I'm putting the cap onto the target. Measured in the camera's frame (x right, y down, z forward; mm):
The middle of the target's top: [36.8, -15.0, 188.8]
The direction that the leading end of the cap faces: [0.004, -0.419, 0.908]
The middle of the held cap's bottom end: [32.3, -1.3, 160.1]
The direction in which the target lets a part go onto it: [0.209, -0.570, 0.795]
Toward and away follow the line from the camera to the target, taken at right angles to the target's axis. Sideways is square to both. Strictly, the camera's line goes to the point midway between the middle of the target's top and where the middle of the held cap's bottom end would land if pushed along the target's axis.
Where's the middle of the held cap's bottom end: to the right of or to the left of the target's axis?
right
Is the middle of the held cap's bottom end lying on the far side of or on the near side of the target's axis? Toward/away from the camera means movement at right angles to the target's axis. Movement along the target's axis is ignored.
near side
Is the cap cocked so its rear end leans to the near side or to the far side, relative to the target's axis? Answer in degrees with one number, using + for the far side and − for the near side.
-11
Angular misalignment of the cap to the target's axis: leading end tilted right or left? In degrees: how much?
12° left
